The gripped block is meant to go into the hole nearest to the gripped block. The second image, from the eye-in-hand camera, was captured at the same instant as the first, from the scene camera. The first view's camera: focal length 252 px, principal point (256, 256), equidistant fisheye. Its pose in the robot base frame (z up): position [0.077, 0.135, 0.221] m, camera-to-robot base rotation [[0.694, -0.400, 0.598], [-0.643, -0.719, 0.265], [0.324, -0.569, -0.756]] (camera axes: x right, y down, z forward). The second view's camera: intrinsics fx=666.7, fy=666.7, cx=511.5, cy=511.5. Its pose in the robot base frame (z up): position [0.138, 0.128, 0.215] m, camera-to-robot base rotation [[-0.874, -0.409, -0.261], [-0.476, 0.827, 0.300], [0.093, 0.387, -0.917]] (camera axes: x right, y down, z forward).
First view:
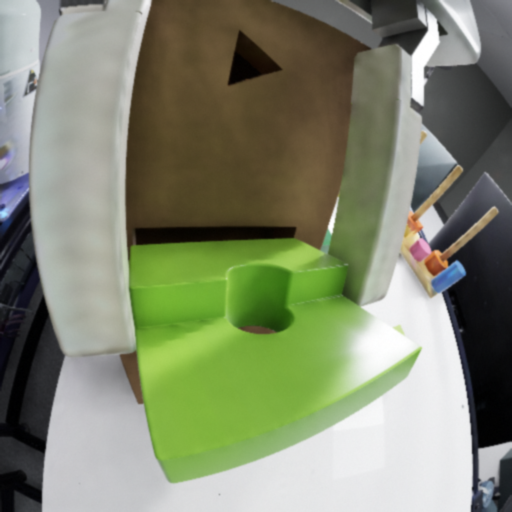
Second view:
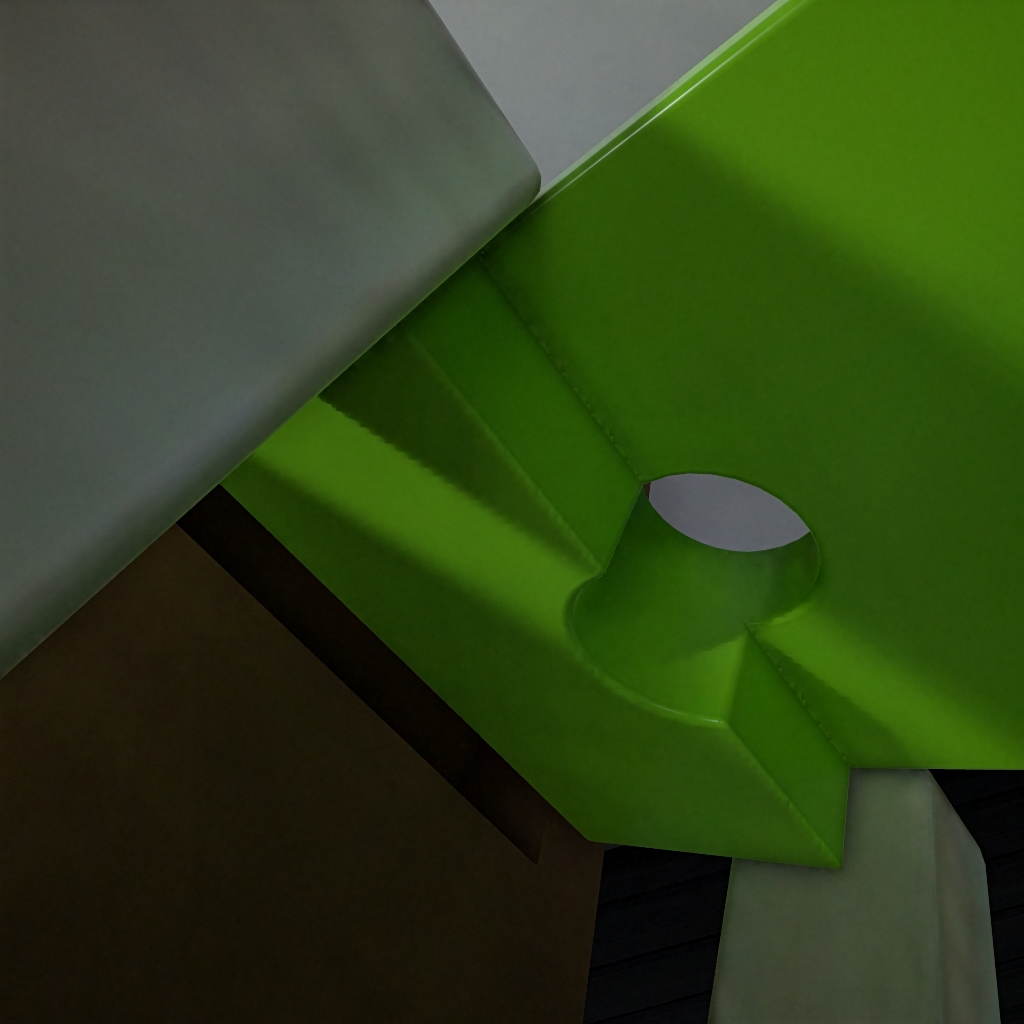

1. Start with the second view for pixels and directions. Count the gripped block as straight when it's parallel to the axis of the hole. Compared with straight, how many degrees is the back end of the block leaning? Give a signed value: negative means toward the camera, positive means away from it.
-12.2°
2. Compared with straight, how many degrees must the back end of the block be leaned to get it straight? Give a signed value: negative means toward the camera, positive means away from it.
+12.2°
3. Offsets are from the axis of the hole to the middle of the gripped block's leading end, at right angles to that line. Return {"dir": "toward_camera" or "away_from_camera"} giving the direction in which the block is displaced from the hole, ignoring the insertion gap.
{"dir": "away_from_camera"}
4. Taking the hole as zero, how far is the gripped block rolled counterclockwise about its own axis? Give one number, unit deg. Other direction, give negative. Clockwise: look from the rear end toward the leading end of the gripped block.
-0.1
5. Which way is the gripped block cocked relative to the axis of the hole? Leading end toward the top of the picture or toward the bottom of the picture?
up
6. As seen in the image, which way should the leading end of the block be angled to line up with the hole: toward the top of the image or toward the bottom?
bottom
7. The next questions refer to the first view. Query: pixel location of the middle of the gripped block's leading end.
(219, 268)
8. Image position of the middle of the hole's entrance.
(218, 253)
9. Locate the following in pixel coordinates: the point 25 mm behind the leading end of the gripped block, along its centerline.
(250, 303)
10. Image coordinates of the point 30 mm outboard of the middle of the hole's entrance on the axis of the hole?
(246, 309)
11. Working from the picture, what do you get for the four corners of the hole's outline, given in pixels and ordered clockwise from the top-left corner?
(132, 228), (296, 226), (284, 271), (136, 282)
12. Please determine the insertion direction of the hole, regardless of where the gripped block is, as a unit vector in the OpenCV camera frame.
[-0.37, -0.53, 0.76]
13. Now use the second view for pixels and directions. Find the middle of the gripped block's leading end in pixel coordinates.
(467, 612)
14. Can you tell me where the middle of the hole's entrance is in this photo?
(408, 630)
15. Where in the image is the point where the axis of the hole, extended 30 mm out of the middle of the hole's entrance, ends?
(638, 544)
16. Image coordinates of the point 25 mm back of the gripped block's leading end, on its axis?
(655, 569)
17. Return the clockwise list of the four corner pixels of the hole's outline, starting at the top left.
(135, 484), (268, 375), (567, 716), (537, 866)
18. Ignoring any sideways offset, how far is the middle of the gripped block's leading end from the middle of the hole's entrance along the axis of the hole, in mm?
7.5 mm
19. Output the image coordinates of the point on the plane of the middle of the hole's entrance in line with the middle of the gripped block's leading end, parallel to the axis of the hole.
(419, 630)
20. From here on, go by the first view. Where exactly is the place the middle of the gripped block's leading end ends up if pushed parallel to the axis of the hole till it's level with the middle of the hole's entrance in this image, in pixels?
(214, 256)
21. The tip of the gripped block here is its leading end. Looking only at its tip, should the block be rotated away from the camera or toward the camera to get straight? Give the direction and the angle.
Toward the camera, 10.5°
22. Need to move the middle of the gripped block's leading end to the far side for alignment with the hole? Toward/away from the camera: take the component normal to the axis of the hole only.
no
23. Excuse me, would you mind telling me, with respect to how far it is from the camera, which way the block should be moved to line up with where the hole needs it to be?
Nearer the camera
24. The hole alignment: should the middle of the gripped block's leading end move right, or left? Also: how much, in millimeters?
right, 1.9 mm
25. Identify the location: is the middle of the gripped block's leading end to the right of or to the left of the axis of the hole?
left
